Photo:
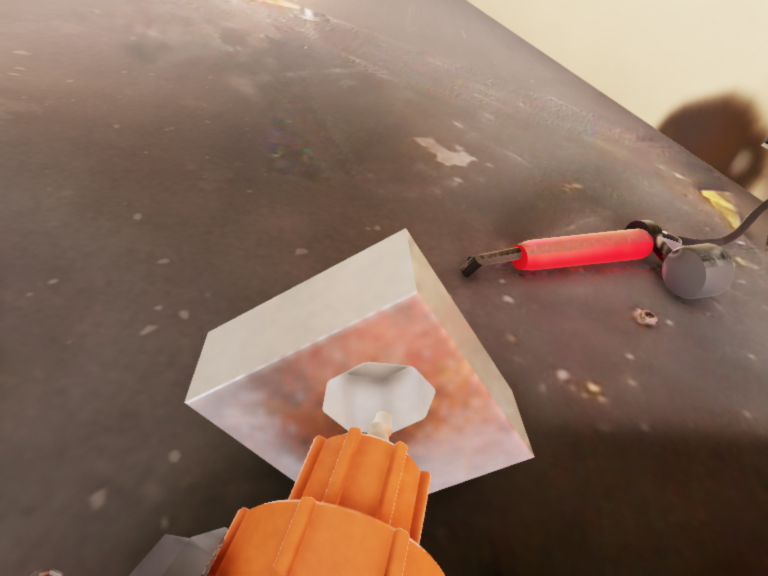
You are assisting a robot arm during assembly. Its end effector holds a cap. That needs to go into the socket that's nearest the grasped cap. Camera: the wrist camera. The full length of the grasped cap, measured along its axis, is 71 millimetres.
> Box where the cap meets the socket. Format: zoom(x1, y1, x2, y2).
zoom(210, 226, 560, 576)
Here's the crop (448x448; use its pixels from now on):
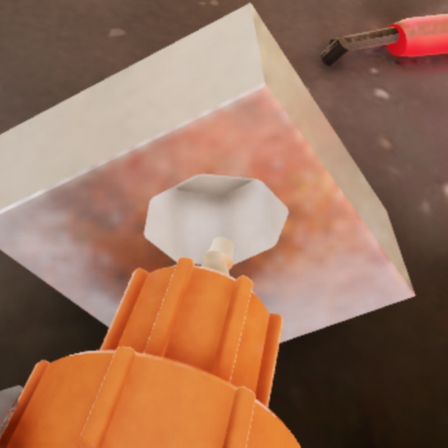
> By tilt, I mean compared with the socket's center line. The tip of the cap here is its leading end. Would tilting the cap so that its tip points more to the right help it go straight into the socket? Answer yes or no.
no
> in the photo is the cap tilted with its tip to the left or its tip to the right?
right
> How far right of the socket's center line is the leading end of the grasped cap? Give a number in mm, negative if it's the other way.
1.7
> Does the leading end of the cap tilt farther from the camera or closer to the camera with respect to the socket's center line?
Farther
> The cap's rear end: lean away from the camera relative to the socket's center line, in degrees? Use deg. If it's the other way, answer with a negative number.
-3.5
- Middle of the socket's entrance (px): (215, 223)
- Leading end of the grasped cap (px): (223, 244)
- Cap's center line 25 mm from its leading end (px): (199, 321)
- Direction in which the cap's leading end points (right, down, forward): [0.23, -0.56, 0.79]
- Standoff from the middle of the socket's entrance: 7.5 mm
